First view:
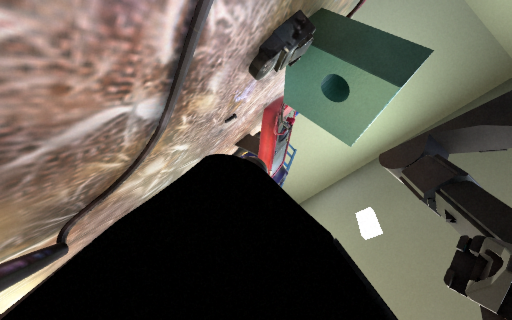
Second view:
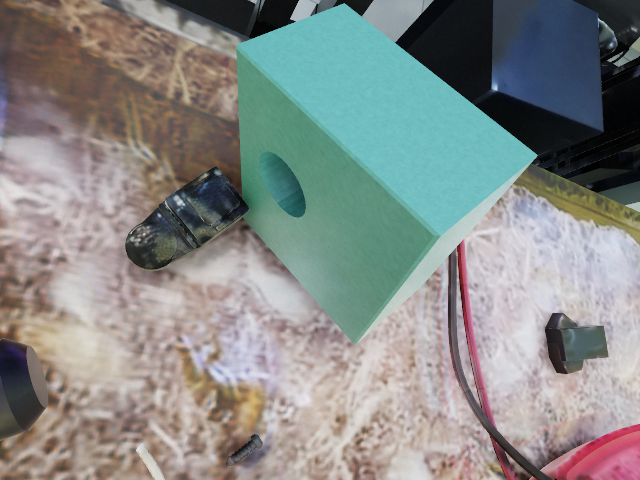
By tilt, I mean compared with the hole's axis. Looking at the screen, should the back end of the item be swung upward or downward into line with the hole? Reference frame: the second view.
downward
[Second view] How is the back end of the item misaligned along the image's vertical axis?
Tilted up
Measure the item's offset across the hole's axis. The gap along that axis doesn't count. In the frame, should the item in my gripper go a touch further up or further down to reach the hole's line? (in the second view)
up
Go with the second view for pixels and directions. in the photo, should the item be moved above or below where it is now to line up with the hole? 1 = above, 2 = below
1
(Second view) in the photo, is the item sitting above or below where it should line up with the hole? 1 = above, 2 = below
2
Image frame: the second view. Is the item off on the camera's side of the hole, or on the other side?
the camera's side
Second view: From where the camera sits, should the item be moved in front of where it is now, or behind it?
behind
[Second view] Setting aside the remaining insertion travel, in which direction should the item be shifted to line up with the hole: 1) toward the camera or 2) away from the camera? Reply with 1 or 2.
2
